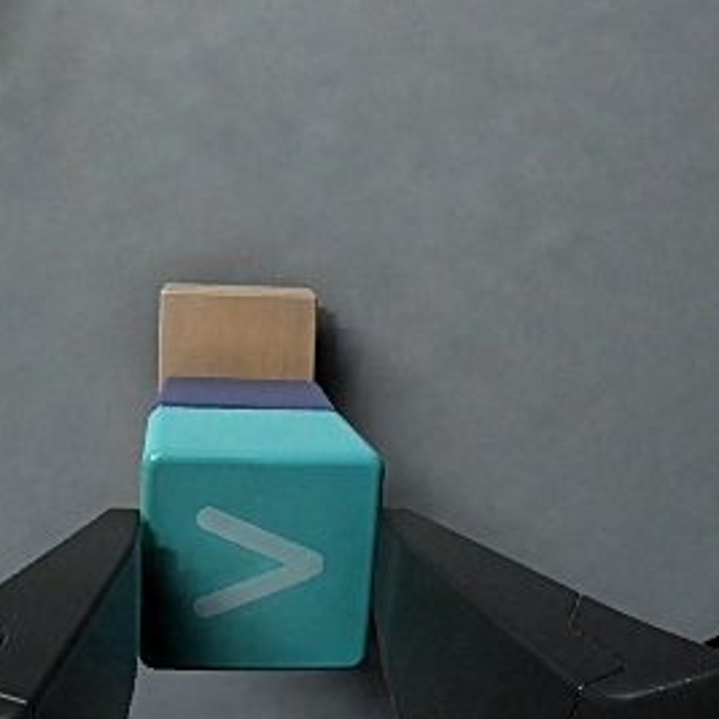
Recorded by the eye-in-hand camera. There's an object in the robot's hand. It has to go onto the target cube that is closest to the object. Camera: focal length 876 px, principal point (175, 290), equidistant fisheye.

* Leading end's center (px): (242, 500)
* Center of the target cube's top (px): (241, 497)
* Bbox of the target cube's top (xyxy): [145, 402, 341, 586]
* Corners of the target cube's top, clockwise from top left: (150, 402), (341, 408), (328, 586), (145, 579)
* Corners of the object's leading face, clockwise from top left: (149, 405), (342, 409), (330, 588), (144, 586)
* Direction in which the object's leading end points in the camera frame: [0.00, -0.05, 1.00]
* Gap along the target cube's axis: 0.30 cm
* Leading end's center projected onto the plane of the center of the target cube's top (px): (242, 495)

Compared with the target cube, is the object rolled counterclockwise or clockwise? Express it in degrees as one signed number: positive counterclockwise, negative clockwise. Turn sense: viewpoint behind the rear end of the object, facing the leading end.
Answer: 0

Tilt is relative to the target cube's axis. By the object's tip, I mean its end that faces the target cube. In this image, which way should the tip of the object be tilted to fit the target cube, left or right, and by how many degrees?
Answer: Right, 3 degrees

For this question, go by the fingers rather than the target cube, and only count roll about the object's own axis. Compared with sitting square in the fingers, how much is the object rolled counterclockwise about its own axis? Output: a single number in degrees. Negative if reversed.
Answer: -1
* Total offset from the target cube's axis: 0.03 cm
